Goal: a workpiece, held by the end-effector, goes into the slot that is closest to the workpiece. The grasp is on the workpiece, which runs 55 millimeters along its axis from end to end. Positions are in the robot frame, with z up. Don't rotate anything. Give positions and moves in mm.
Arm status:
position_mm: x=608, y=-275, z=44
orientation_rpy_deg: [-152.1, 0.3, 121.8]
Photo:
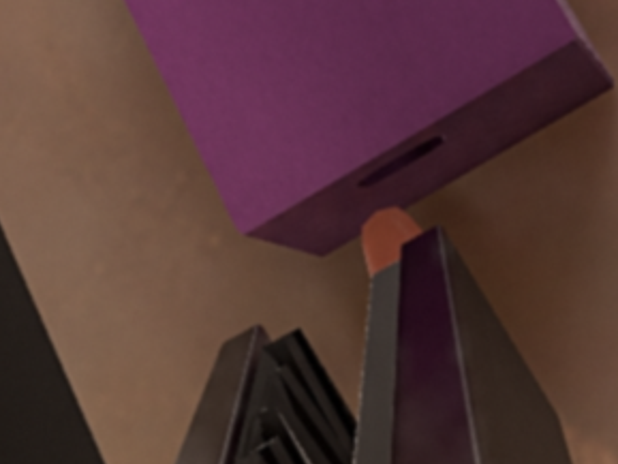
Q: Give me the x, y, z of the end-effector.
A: x=608, y=-275, z=44
